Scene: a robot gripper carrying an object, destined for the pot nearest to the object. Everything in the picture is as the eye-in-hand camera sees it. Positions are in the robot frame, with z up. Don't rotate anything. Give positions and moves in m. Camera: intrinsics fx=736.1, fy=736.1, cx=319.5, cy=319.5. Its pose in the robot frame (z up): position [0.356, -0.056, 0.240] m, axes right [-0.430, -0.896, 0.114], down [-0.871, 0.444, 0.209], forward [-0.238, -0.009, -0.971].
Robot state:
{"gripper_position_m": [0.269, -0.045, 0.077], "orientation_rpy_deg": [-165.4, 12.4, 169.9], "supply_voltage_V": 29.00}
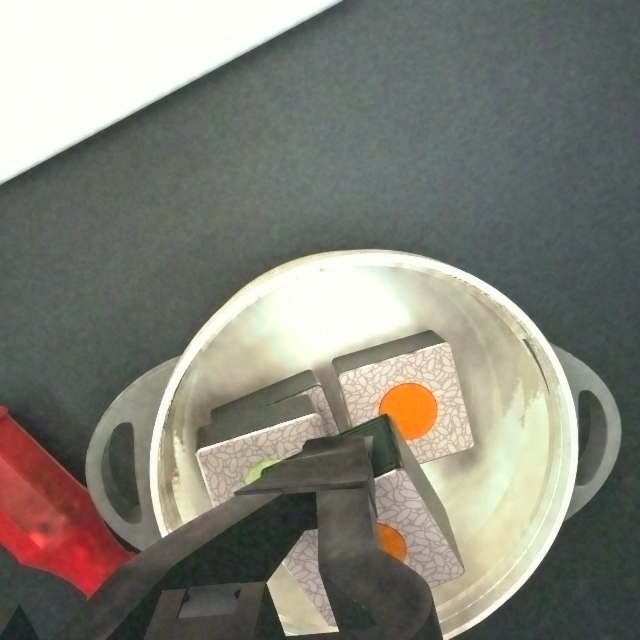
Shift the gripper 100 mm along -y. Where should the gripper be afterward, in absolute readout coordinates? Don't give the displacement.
[0.269, -0.145, 0.077]
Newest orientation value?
[-165.4, 12.4, 169.9]
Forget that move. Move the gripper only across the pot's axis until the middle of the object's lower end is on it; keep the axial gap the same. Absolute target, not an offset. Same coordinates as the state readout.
[0.267, -0.051, 0.077]
